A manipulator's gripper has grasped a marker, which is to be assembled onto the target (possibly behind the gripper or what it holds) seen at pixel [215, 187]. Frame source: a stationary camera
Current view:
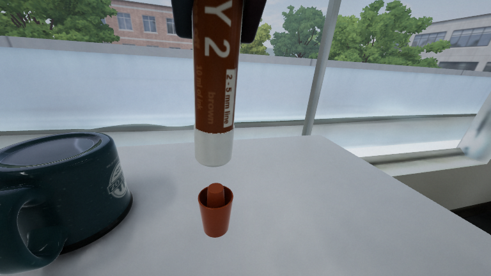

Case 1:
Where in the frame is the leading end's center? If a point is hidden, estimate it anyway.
[213, 156]

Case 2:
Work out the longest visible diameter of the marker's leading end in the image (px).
37 px

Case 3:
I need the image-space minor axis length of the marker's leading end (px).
21 px

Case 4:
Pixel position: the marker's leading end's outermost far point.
[213, 147]

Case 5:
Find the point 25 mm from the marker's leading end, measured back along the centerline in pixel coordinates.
[214, 107]

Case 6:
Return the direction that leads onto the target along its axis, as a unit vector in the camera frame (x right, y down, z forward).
[-0.05, 0.92, 0.39]

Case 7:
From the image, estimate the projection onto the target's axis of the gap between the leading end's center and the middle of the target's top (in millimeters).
18.5 mm

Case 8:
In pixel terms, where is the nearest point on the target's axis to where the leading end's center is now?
[215, 156]

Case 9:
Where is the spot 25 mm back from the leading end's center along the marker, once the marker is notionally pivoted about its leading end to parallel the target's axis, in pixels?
[212, 105]

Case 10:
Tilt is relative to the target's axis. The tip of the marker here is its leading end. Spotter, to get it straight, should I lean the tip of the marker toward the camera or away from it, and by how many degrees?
Toward the camera, 4°

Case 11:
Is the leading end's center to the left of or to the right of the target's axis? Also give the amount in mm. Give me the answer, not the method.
left, 0.7 mm

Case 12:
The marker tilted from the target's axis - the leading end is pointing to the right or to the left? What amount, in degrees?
left, 2°

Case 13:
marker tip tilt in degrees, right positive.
-2

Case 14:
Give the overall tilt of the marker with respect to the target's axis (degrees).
5°
